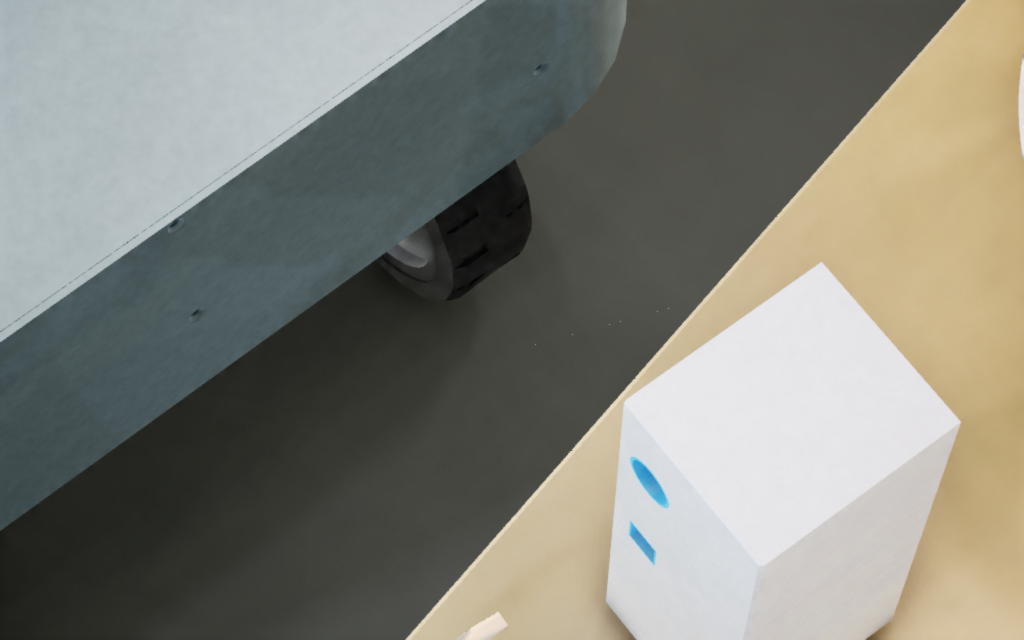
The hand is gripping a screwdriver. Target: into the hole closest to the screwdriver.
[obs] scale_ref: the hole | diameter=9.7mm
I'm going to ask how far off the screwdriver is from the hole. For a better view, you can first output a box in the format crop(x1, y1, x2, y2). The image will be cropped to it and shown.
crop(480, 330, 790, 640)
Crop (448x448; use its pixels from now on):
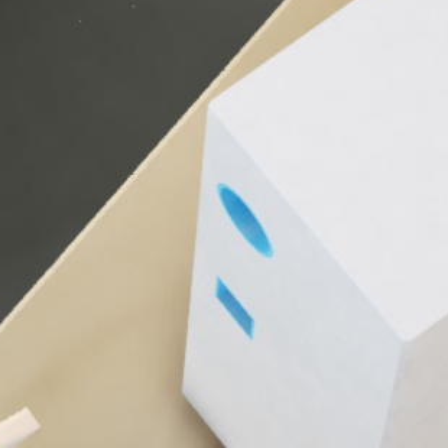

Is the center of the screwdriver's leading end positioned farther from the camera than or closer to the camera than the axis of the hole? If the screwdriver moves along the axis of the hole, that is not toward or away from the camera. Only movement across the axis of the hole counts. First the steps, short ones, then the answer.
Leading end at (33, 418), hole at (244, 220)
Gap along the axis ≈ 34.1 mm
Pushed straight in, it lands at (255, 259)
Its miss has a component of 14.4 px farther from the camera
Scale that way ≈ 2.02 px/mm
Offset = 14.4 / 2.02 = 7.1 mm
Answer: farther

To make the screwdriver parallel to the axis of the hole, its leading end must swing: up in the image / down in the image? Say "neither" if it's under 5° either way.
neither

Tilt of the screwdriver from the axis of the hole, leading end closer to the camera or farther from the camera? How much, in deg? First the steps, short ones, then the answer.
If it were straight, the screwdriver would be seen about 79° from end-on
It's seen about 73° from end-on
Its back end leans 79 - 73 = 6° closer to the camera, so its leading end points farther from the camera
Answer: 6° farther

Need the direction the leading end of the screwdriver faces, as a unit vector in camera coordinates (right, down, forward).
[0.80, -0.48, 0.35]

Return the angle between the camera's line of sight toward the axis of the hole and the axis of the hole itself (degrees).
76

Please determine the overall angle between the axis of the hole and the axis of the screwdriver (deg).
7

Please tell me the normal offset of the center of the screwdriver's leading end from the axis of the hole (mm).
8.5
